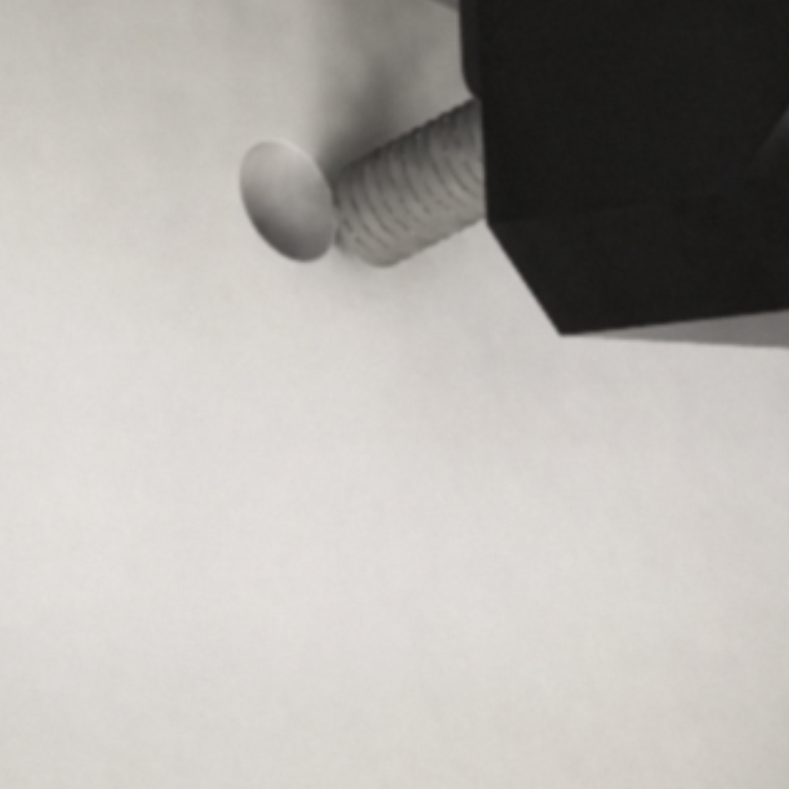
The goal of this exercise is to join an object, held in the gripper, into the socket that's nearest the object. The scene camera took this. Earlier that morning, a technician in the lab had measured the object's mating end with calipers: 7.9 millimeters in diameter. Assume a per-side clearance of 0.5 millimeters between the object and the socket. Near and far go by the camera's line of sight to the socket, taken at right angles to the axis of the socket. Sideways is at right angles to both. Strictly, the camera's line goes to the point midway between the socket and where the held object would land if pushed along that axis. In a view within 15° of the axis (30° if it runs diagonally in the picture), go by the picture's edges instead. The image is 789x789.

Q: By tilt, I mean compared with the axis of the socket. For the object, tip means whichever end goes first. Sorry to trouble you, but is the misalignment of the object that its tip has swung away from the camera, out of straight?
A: No
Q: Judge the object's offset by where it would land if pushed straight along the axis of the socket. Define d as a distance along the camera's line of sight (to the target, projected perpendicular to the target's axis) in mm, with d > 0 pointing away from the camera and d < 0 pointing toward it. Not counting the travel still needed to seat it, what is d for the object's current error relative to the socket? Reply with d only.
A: 3.9
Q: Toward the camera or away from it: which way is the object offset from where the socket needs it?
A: Away
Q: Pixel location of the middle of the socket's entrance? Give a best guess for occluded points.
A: (289, 200)
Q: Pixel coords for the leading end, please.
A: (368, 215)
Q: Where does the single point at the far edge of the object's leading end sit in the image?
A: (397, 199)
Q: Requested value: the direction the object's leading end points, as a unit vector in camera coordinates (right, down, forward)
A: [-0.70, 0.33, 0.64]
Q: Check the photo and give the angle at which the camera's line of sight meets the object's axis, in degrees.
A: 53.1 degrees
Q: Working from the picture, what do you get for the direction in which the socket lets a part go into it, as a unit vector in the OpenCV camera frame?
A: [-0.66, 0.33, 0.67]
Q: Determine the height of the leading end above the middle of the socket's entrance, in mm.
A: 2.4 mm
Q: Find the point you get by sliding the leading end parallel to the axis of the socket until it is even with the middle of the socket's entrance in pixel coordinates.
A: (345, 228)
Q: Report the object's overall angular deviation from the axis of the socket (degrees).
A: 3.1 degrees
